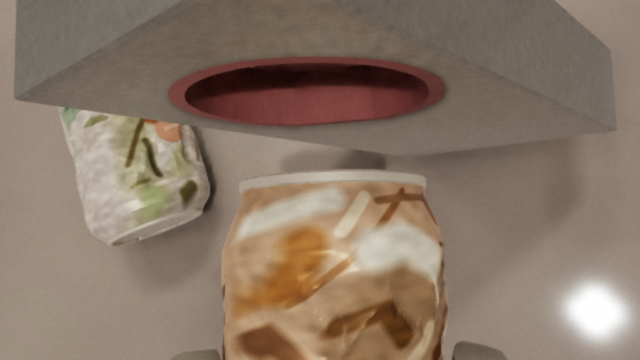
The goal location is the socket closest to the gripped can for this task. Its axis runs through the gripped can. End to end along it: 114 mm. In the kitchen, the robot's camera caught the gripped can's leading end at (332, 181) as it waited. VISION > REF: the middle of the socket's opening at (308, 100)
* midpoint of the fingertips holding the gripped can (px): (335, 349)
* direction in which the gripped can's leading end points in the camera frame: [-0.03, -0.99, 0.11]
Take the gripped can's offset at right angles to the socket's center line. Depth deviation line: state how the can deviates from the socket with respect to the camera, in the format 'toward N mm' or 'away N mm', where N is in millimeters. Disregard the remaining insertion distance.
away 15.6 mm
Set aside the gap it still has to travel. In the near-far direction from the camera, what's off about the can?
It's too far from the camera.
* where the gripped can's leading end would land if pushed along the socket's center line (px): (330, 112)
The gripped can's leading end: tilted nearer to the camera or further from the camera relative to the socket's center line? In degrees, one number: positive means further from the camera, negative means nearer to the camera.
1
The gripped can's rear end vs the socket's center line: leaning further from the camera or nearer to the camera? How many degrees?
nearer, 1°
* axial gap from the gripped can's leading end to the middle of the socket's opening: 20.8 mm
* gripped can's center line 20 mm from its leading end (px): (334, 249)
